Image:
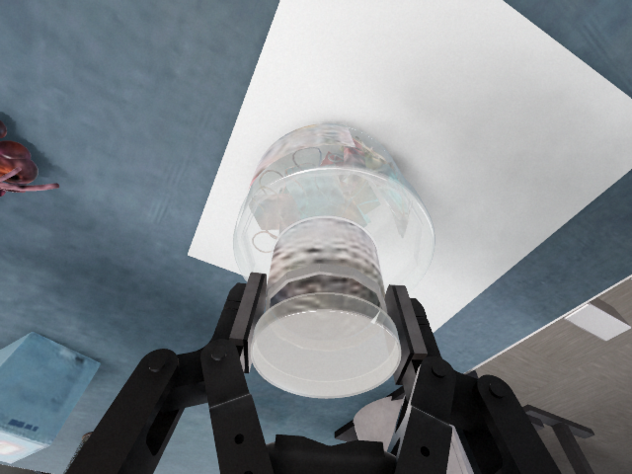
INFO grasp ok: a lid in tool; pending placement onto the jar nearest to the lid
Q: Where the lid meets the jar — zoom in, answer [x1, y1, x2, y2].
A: [210, 250, 420, 460]
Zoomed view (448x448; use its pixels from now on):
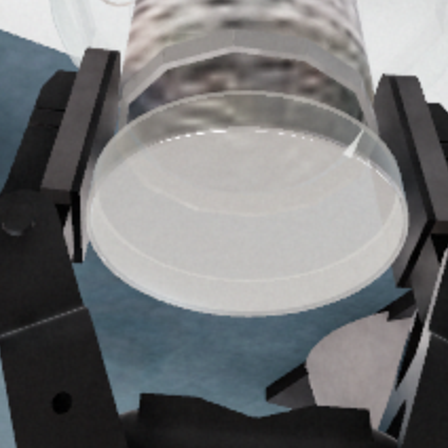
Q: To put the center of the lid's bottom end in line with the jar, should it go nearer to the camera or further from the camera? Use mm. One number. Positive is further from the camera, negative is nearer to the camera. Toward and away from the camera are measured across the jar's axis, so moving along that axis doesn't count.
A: -4
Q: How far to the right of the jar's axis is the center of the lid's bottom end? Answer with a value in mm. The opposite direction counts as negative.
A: 0
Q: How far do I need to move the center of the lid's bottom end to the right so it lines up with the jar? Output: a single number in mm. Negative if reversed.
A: 0
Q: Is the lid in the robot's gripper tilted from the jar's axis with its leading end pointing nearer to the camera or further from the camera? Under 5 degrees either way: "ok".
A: ok
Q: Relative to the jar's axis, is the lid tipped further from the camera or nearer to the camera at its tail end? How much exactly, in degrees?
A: Nearer, 1 degree
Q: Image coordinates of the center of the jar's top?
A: (245, 141)
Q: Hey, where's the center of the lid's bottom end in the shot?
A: (246, 198)
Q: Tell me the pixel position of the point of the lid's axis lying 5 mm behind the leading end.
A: (246, 221)
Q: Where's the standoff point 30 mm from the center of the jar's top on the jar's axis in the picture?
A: (246, 286)
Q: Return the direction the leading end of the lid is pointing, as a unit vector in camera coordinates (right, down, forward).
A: [0.02, -0.59, 0.81]
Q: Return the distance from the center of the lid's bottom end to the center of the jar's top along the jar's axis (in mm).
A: 10 mm
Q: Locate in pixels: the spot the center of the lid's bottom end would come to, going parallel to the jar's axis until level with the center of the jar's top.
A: (245, 155)
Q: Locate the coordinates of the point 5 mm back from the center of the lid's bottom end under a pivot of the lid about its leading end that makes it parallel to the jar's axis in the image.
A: (246, 221)
